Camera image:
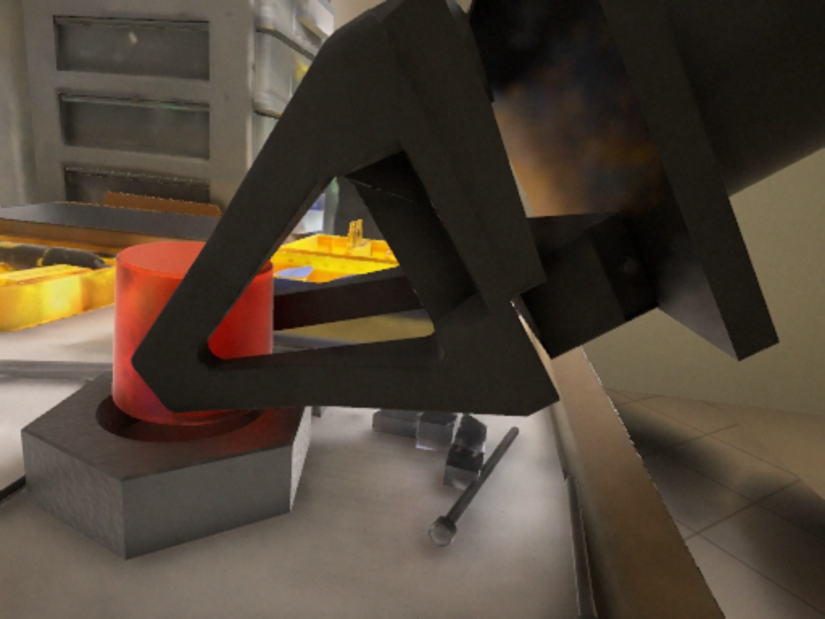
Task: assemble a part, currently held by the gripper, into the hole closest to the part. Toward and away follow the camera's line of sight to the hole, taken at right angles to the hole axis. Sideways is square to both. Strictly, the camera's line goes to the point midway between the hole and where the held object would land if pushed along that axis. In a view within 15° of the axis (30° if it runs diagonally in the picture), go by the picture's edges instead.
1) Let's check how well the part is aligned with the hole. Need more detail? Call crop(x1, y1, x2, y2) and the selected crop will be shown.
crop(0, 200, 350, 550)
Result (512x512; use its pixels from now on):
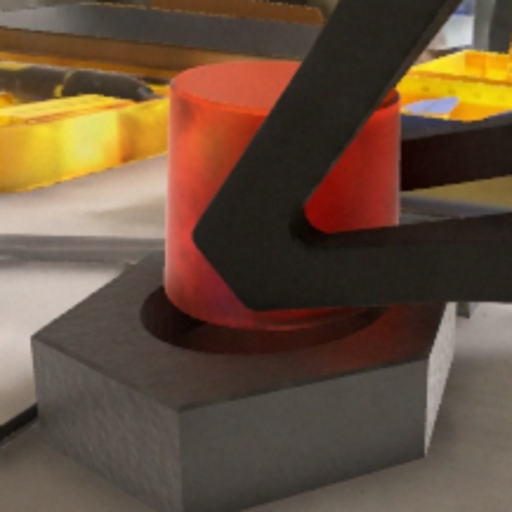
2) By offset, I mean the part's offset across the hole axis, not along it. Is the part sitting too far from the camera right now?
Yes
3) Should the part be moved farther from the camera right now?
No
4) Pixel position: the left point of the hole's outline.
(140, 307)
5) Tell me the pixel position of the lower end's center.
(288, 273)
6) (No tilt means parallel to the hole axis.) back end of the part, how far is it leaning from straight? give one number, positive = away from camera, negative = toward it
-4°
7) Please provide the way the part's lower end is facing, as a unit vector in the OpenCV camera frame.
[-0.14, 0.94, 0.30]
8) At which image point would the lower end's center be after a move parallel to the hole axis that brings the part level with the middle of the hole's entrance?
(288, 283)
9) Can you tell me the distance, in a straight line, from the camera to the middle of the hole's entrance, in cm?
13.4 cm
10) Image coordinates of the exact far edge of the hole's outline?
(275, 254)
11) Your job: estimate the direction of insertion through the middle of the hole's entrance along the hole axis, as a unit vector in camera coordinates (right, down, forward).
[-0.09, 0.97, 0.24]
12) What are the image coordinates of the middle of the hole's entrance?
(275, 296)
